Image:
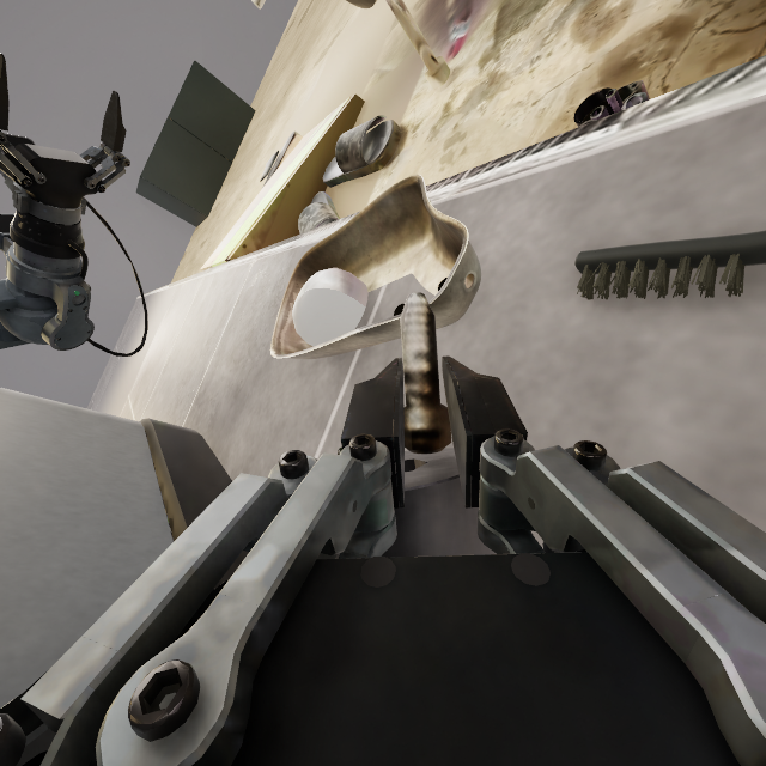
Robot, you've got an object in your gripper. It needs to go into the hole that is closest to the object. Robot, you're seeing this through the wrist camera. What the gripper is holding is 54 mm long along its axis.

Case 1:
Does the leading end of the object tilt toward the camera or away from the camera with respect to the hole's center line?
Away

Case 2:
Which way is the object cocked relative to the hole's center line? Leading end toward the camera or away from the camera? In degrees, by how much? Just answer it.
5° away

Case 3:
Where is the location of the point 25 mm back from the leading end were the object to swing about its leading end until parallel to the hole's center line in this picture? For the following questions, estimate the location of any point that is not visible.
(414, 380)

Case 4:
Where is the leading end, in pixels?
(426, 450)

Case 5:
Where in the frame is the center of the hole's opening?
(397, 466)

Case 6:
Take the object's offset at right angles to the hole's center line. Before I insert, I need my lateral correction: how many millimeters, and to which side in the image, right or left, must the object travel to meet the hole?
10.8 mm, left

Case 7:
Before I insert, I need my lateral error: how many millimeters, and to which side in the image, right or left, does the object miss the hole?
10.8 mm, right

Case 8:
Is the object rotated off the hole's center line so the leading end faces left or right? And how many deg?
5° left

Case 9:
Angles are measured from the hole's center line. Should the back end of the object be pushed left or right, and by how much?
Left, 5°

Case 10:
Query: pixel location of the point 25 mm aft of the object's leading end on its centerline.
(421, 379)

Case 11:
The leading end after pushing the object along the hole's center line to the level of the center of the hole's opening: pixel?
(428, 462)

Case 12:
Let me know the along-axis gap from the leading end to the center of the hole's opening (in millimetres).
4.3
